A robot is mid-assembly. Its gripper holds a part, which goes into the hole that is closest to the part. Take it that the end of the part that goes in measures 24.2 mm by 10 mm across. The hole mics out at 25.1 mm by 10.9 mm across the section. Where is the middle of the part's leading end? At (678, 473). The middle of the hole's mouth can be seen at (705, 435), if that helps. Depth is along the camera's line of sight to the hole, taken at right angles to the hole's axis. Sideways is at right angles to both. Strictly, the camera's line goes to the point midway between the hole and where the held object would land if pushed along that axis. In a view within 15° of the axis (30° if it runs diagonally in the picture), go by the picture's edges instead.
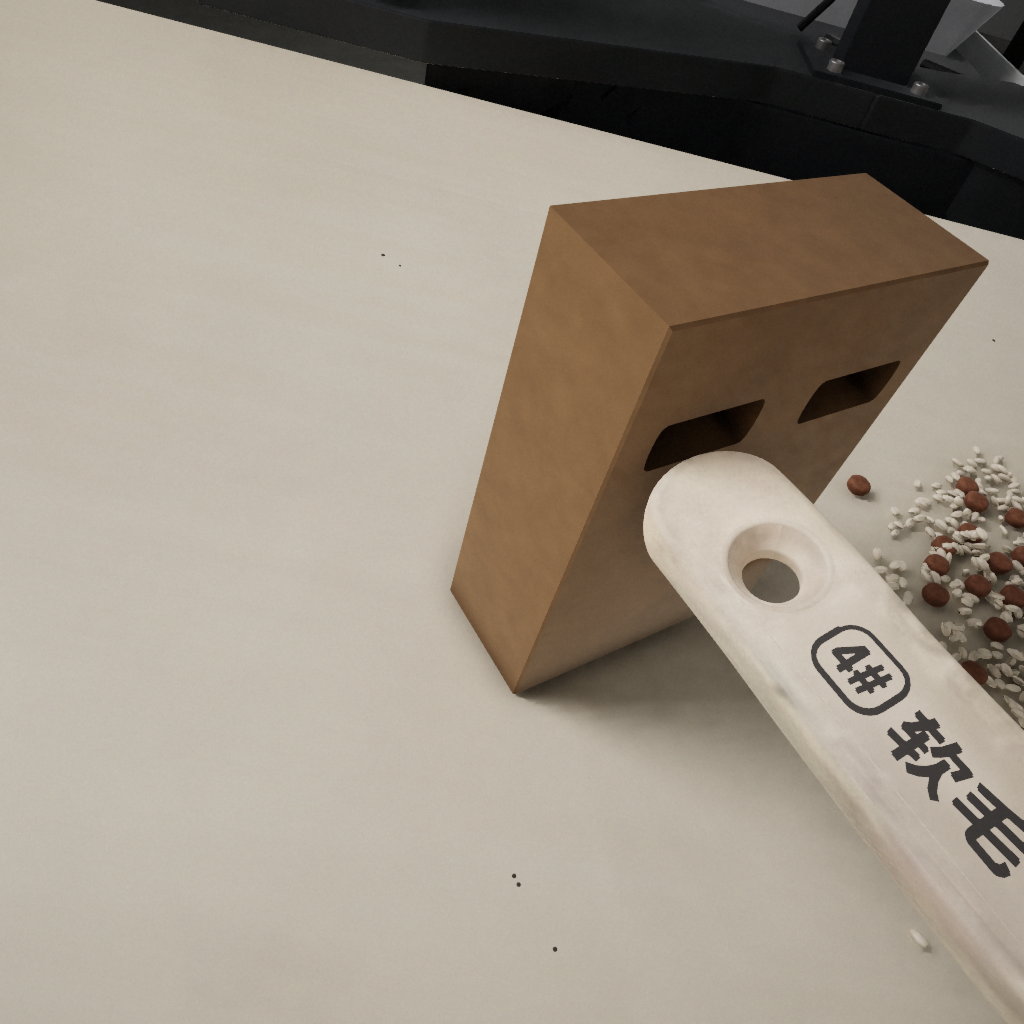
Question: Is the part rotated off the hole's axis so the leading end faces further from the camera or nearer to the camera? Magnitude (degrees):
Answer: 1 degree further
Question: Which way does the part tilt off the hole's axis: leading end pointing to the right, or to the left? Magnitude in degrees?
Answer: 0 degrees
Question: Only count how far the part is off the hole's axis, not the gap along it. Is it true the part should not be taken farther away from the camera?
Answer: No
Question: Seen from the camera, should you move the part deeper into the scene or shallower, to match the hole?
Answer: Deeper
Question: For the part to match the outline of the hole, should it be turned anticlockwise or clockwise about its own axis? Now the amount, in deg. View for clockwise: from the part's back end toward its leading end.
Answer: 17 degrees clockwise
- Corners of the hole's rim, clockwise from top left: (661, 427), (769, 397), (743, 441), (639, 474)
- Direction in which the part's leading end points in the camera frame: [-0.49, -0.71, 0.51]
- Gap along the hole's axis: 5.2 mm
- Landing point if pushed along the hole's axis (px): (660, 452)
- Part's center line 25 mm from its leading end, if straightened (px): (779, 589)
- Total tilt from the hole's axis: 1 degree
